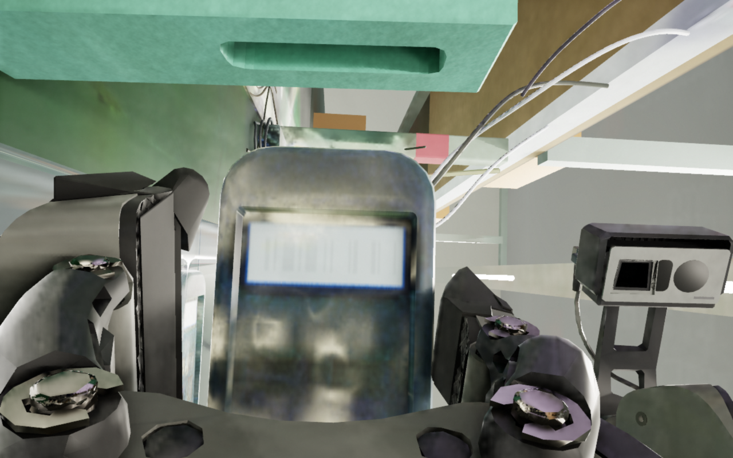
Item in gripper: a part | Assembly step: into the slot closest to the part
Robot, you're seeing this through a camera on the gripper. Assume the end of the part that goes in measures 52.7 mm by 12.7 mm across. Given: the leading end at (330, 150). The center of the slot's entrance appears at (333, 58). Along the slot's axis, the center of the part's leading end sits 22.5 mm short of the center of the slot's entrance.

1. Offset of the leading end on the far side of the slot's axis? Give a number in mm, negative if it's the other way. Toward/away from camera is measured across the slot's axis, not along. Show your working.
Leading end at (330, 150), slot at (333, 58)
Gap along the axis ≈ 22.5 mm
Pushed straight in, it lands at (334, 65)
Its miss has a component of 6.3 px to the far side
Scale that way ≈ 1.68 px/mm
Offset = 6.3 / 1.68 = 3.8 mm
=> 3.8

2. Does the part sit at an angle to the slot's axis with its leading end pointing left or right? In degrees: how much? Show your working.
Leading end at (330, 150)
50 mm back along its center line: (322, 350)
If it were straight, that would be at (322, 350)
The difference has a component of 0.9 px right
At about 4.11 px/mm, that's 0.9 / 4.11 = 0.2 mm
Its back end leans asin(0.2 / 50) = 0° that way
=> 0 degrees

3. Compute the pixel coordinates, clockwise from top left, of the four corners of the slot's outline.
(213, 40), (449, 47), (440, 74), (232, 68)

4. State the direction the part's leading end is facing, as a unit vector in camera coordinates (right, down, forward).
[0.03, -0.99, 0.11]
